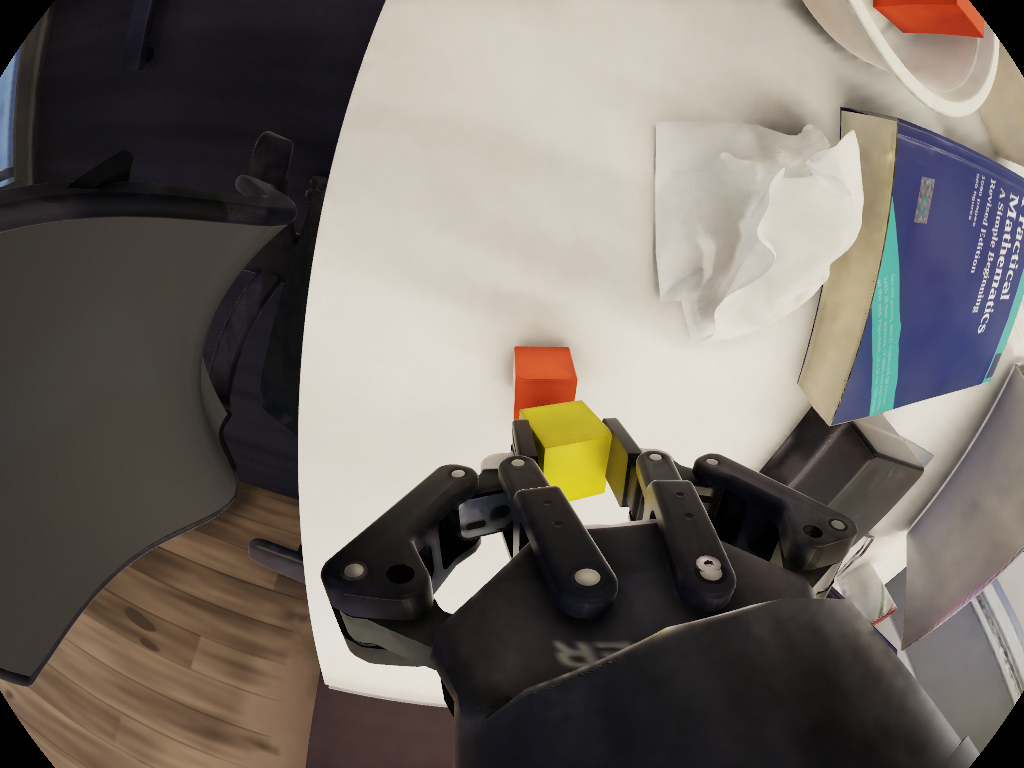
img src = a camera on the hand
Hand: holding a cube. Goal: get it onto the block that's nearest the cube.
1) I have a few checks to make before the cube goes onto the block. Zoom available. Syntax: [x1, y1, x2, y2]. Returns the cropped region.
[460, 340, 640, 520]
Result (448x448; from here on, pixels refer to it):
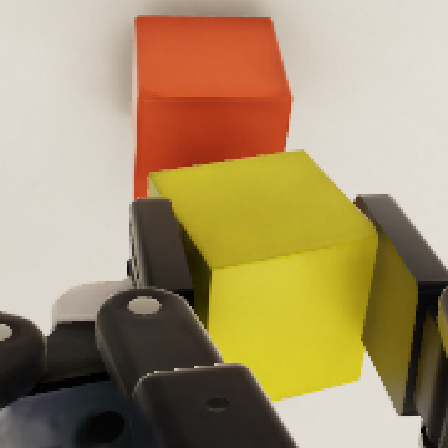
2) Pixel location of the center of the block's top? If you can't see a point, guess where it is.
(211, 158)
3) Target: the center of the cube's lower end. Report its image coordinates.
(223, 232)
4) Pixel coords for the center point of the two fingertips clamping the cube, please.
(259, 243)
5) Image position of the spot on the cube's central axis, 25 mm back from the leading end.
(280, 313)
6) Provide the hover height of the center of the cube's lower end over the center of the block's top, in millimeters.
21.3 mm
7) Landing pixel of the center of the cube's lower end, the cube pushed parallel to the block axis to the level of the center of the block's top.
(212, 158)
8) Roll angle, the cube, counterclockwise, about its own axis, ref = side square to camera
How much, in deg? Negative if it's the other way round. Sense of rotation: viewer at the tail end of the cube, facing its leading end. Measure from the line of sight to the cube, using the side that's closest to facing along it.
-31.5
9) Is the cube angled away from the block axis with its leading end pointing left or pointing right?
Left
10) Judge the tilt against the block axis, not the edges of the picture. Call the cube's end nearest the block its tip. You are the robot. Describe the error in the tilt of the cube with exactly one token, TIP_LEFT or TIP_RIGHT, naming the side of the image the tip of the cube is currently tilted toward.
TIP_LEFT
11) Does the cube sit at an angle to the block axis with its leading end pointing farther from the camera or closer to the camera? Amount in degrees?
Farther, 6.6°
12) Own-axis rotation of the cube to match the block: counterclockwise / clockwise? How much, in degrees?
Counterclockwise, 0.4°
